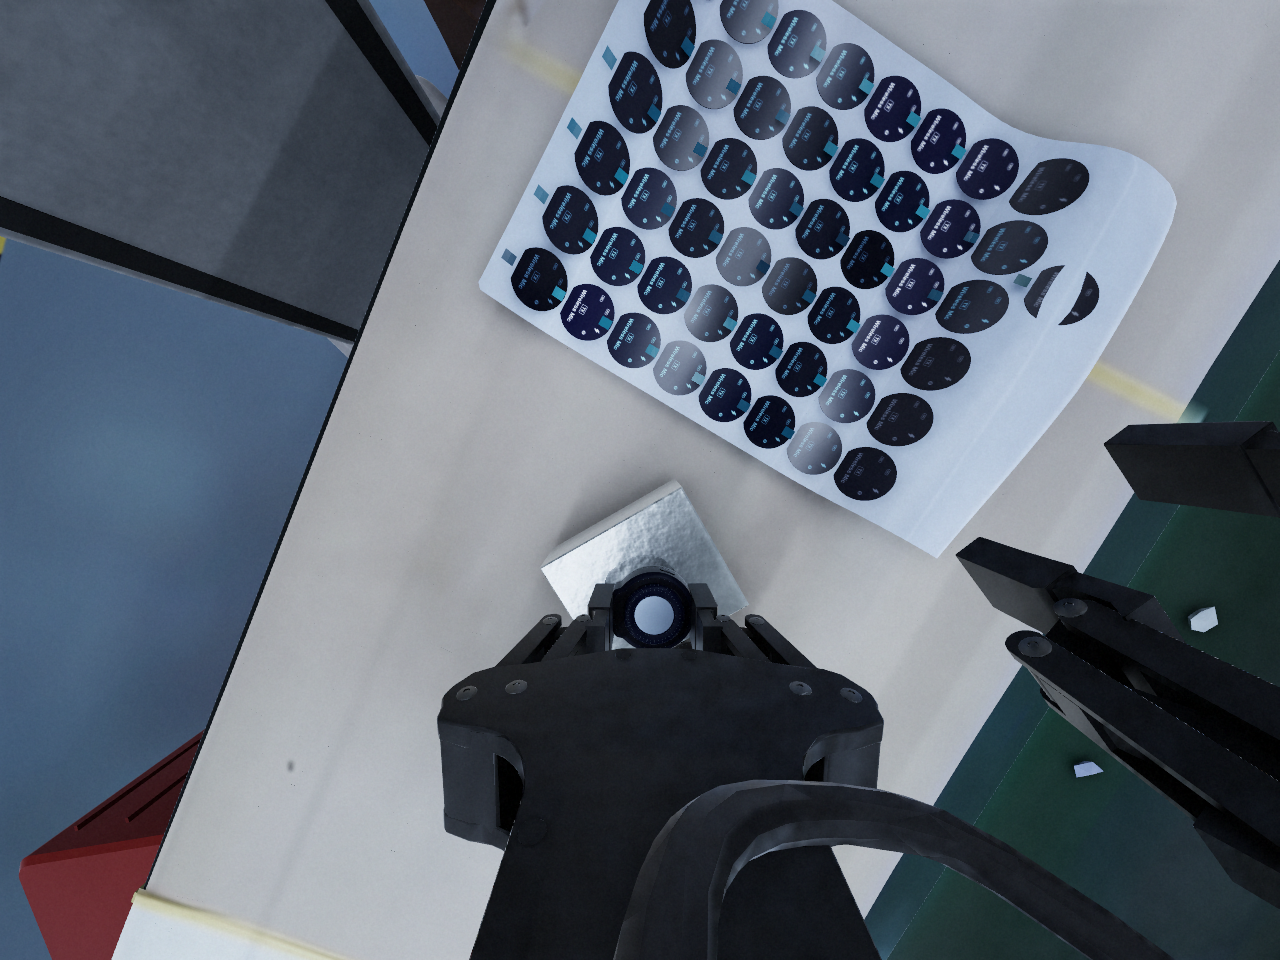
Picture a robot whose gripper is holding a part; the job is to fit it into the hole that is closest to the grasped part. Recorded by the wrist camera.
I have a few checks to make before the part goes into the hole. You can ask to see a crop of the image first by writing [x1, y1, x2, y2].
[520, 480, 710, 670]
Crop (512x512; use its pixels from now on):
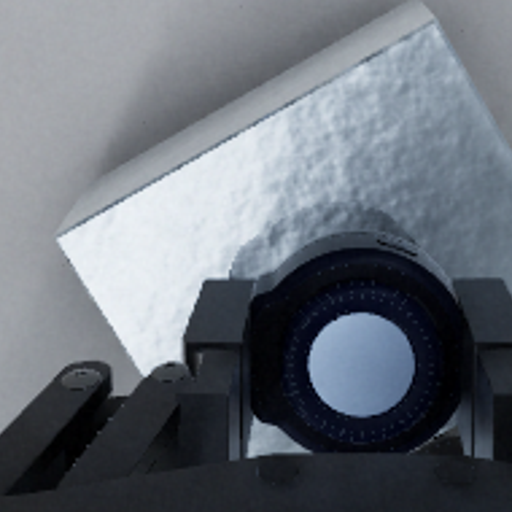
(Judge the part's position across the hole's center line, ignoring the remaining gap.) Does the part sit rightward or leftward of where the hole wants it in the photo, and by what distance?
Rightward, 2.9 mm
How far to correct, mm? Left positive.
2.9 mm
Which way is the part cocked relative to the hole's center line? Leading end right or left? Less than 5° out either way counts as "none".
none
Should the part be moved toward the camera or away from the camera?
away from the camera
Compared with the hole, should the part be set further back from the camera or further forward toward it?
Further back
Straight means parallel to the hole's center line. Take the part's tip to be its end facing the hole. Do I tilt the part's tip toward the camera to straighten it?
Yes.
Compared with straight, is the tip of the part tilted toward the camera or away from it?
The tip is tilted 3° away from the camera.
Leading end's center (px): (352, 330)
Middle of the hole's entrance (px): (330, 298)
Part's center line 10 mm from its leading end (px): (354, 358)
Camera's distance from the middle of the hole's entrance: 17.6 cm
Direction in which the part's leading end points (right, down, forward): [0.00, -0.06, 1.00]
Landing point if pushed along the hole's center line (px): (346, 278)
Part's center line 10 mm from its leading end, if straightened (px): (355, 363)
